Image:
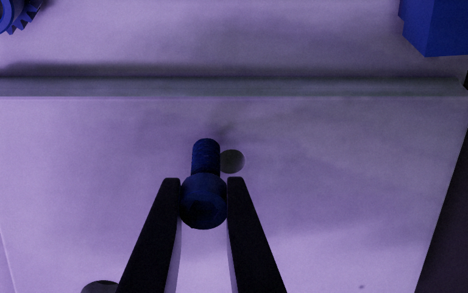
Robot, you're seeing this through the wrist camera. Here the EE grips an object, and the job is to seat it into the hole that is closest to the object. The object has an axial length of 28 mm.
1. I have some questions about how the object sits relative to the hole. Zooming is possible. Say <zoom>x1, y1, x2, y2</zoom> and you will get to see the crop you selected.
<zoom>90, 70, 270, 250</zoom>
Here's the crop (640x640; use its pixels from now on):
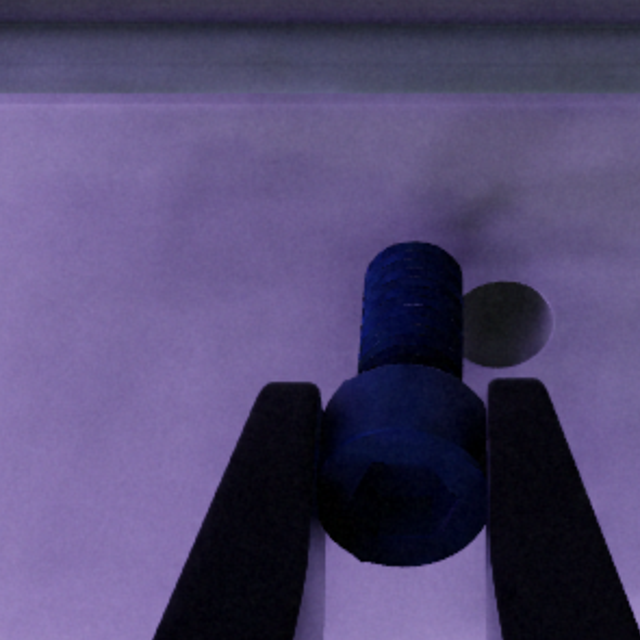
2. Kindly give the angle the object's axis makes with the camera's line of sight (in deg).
32.8
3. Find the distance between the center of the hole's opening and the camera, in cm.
16.6 cm
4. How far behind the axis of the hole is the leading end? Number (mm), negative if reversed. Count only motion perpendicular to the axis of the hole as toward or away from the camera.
-10
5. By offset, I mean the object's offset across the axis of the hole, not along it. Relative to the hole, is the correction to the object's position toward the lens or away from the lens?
Away from the lens
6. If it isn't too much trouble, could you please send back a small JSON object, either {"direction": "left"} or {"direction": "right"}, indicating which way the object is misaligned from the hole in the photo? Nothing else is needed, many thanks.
{"direction": "left"}
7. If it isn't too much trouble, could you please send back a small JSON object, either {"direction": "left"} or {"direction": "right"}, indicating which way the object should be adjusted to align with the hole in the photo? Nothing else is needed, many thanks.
{"direction": "right"}
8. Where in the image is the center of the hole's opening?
(501, 325)
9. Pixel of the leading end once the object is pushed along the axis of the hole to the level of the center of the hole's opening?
(410, 242)
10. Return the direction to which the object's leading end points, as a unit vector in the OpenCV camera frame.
[-0.01, -0.54, 0.84]
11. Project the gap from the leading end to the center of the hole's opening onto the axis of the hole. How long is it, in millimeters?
6 mm
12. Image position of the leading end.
(413, 278)
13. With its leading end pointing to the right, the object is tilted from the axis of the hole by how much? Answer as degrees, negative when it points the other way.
4.3
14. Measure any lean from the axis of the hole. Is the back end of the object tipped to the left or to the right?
left
